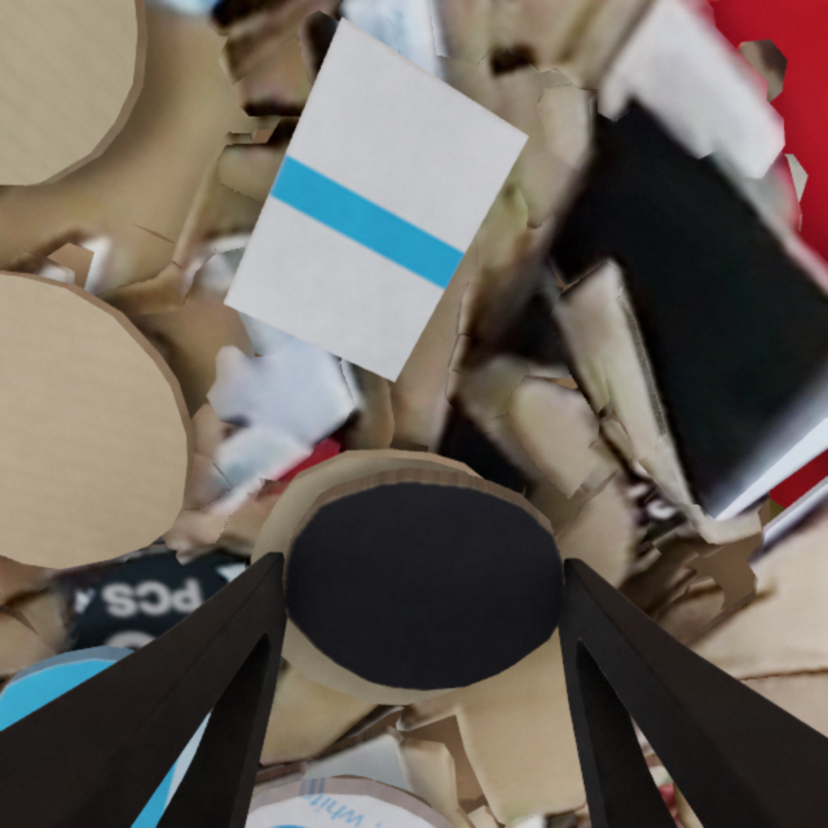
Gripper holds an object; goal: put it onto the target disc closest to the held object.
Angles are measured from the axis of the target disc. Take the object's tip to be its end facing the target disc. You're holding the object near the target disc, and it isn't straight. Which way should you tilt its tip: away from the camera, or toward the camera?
away
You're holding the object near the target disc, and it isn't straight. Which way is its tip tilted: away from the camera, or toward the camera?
toward
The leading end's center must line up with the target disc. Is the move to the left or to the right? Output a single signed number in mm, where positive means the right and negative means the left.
-6
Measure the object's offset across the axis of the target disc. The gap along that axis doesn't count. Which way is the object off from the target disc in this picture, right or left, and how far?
Right, 6 mm
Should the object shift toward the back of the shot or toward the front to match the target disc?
Toward the back
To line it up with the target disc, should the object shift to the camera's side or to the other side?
the other side
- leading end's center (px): [423, 580]
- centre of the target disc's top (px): [391, 590]
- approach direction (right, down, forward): [0.02, -0.35, 0.94]
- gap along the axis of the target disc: 4 mm
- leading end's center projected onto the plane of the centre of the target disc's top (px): [423, 570]
